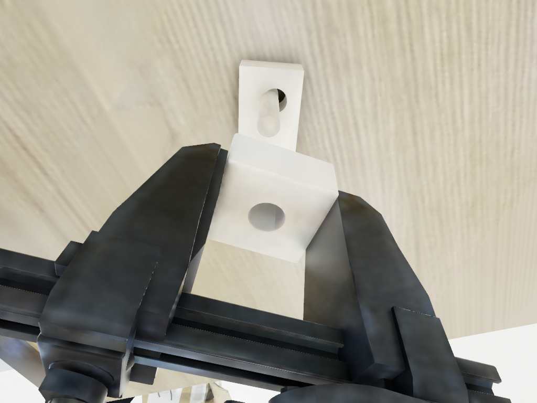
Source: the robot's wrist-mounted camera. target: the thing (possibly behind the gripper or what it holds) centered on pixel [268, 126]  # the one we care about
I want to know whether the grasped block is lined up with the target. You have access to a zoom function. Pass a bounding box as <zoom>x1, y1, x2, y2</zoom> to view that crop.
<zoom>170, 110, 350, 290</zoom>
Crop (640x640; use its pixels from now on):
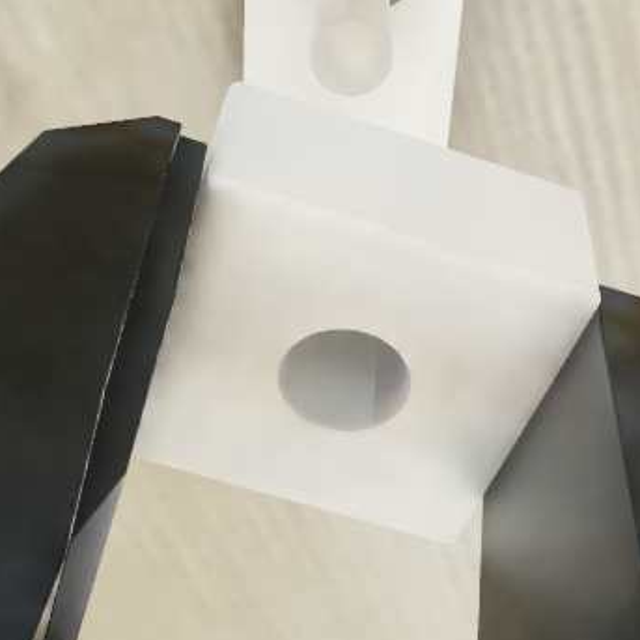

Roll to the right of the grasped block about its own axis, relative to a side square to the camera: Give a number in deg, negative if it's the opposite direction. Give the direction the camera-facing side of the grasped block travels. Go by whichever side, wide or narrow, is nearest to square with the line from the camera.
14

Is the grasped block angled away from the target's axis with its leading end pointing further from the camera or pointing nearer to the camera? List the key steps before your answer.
If it were straight, the grasped block would be seen about 30° from end-on
It's seen about 36° from end-on
Its rear end leans 36 - 30 = 6° further from the camera, so its leading end points nearer to the camera
Answer: nearer

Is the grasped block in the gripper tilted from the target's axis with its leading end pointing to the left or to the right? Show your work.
Leading end at (355, 271)
10 mm back along its center line: (349, 343)
If it were straight, that would be at (355, 333)
The difference has a component of 6.2 px to the left
At about 12.33 px/mm, that's 6.2 / 12.33 = 0.5 mm
Its rear end leans asin(0.5 / 10) = 3° that way, so its leading end points to the right
Answer: right

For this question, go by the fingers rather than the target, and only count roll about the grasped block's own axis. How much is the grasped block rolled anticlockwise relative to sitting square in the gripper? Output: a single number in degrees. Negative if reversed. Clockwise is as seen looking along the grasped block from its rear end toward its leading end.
0

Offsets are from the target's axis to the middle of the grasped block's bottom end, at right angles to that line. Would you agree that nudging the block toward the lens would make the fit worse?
No

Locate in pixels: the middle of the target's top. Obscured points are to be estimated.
(351, 58)

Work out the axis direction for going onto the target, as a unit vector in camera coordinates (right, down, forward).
[0.01, -0.54, 0.84]

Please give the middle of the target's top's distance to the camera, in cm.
13.3 cm

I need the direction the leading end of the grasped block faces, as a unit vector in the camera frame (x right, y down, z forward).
[0.06, -0.62, 0.78]

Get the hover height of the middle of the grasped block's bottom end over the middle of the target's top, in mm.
34.0 mm

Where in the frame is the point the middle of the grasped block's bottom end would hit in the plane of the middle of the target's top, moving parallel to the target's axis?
(356, 119)
